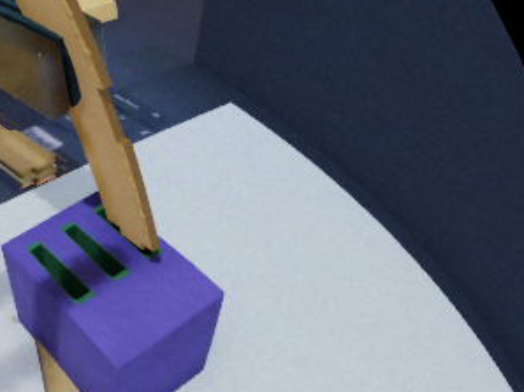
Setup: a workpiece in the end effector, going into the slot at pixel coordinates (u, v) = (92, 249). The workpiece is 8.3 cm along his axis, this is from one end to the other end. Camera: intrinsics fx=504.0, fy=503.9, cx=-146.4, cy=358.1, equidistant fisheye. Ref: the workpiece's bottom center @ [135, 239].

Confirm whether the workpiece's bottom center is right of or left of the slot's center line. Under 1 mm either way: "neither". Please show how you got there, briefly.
Bottom at [135, 239], slot at [92, 249]
Gap along the axis ≈ 3.2 mm
Pushed straight in, it lands at [134, 247]
Its miss has a component of 42.3 px right
Scale that way ≈ 3.44 px/mm
Offset = 42.3 / 3.44 = 12.3 mm
=> right
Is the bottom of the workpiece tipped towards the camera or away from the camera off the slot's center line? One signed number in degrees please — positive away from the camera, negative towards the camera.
-4
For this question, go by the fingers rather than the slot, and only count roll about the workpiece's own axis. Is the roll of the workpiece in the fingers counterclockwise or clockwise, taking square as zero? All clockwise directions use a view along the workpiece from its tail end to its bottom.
clockwise
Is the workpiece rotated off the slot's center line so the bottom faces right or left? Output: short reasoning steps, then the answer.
Bottom at [135, 239]
50 mm back along its center line: [77, 74]
If it were straight, that would be at [126, 72]
The difference has a component of 48.7 px left
At about 4.45 px/mm, that's 48.7 / 4.45 = 10.9 mm
Its tail end leans asin(10.9 / 50) = 13° that way, so its bottom points right
=> right
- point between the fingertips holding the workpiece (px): [75, 70]
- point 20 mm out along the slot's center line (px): [88, 194]
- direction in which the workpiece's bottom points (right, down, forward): [0.55, 0.60, 0.58]
